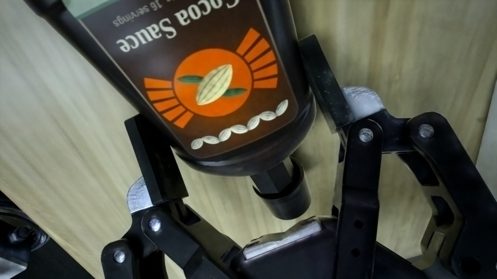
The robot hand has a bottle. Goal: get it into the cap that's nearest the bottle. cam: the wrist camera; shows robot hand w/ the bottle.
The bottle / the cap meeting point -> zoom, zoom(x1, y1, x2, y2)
zoom(140, 0, 370, 230)
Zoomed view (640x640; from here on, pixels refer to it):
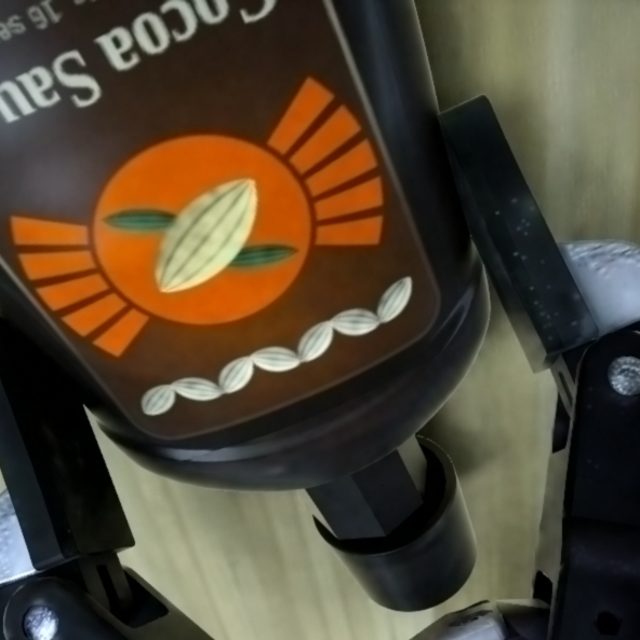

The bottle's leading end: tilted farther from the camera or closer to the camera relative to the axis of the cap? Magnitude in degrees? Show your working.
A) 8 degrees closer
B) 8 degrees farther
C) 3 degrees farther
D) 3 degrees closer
If it were straight, the bottle would be seen about 42° from end-on
It's seen about 39° from end-on
Its rear end leans 42 - 39 = 3° closer to the camera, so its leading end points farther from the camera
So: C

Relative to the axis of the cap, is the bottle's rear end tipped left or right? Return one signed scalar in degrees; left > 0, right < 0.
+1

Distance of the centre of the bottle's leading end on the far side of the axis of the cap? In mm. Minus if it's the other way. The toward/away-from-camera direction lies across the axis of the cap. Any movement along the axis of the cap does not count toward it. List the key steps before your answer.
Leading end at (368, 486), cap at (381, 490)
Gap along the axis ≈ 3.2 mm
Pushed straight in, it lands at (373, 496)
Its miss has a component of 1.5 px closer to the camera
Scale that way ≈ 3.65 px/mm
Offset = 1.5 / 3.65 = 0.4 mm
So: -0.4

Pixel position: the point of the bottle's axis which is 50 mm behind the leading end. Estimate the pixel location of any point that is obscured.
(273, 321)

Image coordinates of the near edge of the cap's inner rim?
(406, 537)

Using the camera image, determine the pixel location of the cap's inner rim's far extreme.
(359, 448)

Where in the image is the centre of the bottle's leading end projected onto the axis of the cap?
(376, 480)
